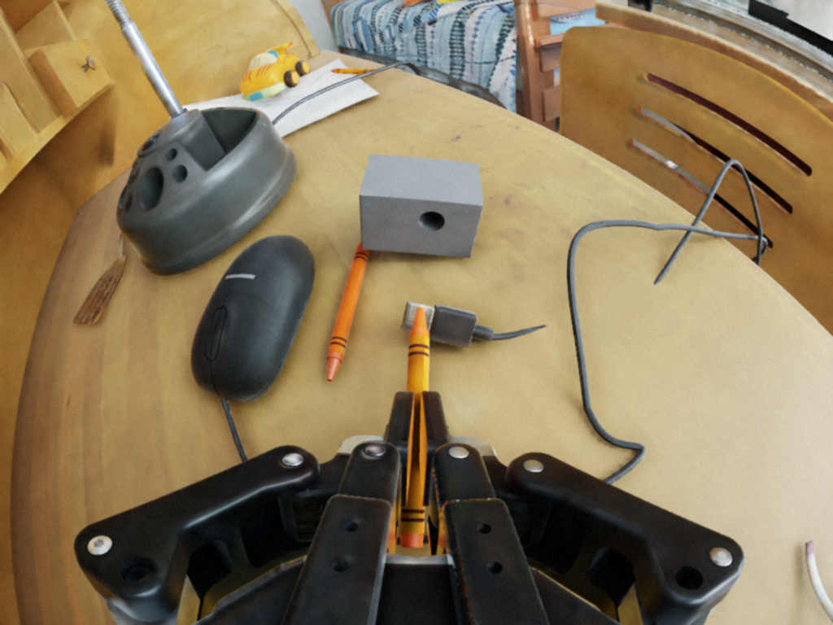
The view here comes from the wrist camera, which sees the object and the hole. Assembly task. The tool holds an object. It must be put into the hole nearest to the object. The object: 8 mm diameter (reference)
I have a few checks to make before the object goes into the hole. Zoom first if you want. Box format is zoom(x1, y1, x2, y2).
zoom(310, 170, 570, 430)
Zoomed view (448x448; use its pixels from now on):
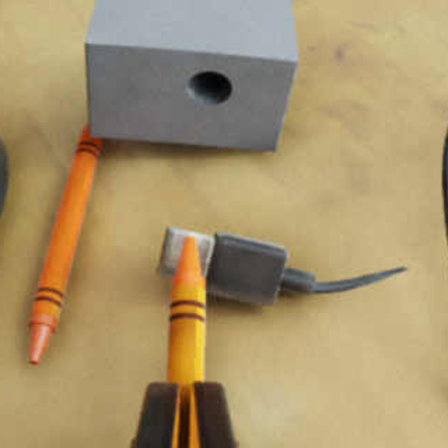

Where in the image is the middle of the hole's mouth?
(209, 88)

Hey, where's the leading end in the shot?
(190, 237)

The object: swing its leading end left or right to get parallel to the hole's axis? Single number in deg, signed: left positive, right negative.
-1

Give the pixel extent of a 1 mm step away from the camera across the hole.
2.7

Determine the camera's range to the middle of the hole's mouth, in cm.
18.9 cm

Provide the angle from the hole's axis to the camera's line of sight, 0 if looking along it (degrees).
41°

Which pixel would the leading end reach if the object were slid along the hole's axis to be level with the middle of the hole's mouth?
(197, 93)

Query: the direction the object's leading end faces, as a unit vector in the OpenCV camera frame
[0.04, -0.88, 0.48]

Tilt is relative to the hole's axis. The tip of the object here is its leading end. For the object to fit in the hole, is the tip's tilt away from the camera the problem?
No

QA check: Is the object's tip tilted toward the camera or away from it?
The tip is tilted 7° toward the camera.

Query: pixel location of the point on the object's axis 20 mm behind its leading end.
(187, 316)

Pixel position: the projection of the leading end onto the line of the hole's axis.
(204, 233)
